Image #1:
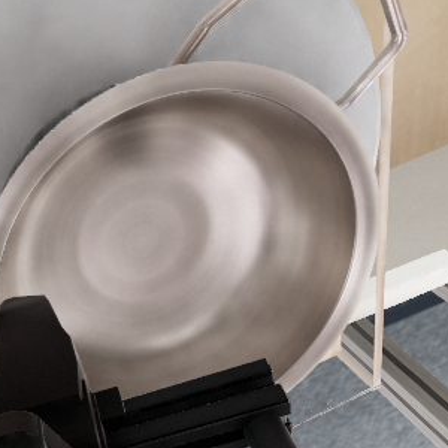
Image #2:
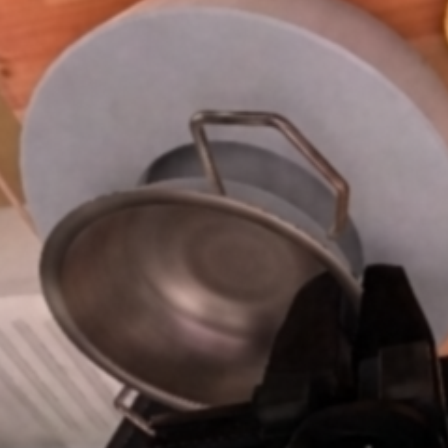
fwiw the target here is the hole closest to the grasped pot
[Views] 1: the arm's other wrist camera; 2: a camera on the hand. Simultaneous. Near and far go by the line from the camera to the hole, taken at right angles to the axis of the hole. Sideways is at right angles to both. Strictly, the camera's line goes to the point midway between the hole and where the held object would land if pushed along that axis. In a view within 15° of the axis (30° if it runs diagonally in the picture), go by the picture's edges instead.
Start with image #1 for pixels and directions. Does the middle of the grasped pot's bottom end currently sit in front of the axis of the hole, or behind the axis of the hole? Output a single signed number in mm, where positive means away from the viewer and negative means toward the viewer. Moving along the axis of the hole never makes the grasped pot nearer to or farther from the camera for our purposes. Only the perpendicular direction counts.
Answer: 0
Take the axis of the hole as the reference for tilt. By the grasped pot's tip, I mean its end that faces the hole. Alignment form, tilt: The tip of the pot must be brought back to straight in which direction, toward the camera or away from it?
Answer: The tip must be brought back 4.8° toward the camera.
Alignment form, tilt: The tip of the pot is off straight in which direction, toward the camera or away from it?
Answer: The tip is off straight by 4.8° away from the camera.
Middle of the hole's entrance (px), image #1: [134, 228]
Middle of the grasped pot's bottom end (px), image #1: [141, 240]
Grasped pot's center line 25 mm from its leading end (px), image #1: [177, 282]
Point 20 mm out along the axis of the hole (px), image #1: [163, 263]
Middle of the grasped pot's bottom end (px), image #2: [240, 260]
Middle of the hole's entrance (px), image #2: [246, 250]
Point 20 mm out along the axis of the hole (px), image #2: [225, 290]
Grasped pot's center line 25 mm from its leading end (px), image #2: [217, 317]
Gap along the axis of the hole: 6 mm
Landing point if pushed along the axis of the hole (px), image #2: [246, 249]
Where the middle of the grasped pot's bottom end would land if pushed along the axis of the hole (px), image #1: [133, 231]
